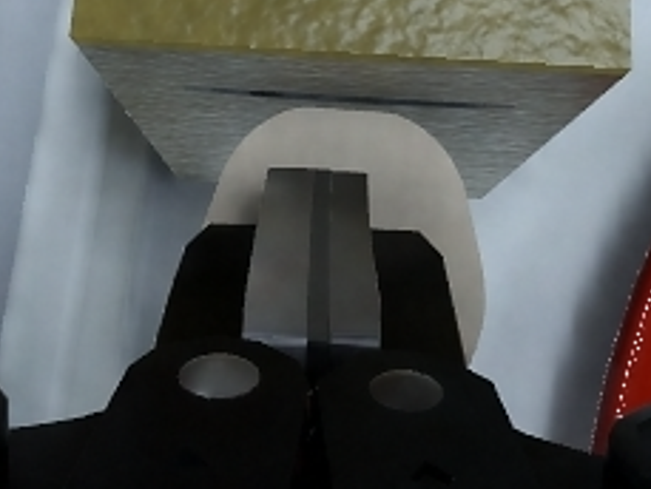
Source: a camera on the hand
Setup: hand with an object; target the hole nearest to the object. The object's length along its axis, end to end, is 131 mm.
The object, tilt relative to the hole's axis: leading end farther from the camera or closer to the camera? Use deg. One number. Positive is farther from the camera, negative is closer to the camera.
1
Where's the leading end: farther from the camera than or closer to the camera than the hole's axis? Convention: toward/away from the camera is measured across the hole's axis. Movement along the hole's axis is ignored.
closer
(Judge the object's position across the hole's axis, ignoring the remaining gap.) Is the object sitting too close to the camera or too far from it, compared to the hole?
Too close
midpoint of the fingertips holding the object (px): (317, 250)
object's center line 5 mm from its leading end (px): (344, 154)
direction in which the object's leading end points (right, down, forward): [0.07, -0.94, 0.32]
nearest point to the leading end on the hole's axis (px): (346, 120)
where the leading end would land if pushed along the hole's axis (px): (348, 89)
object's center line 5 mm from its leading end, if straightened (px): (345, 155)
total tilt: 1 deg
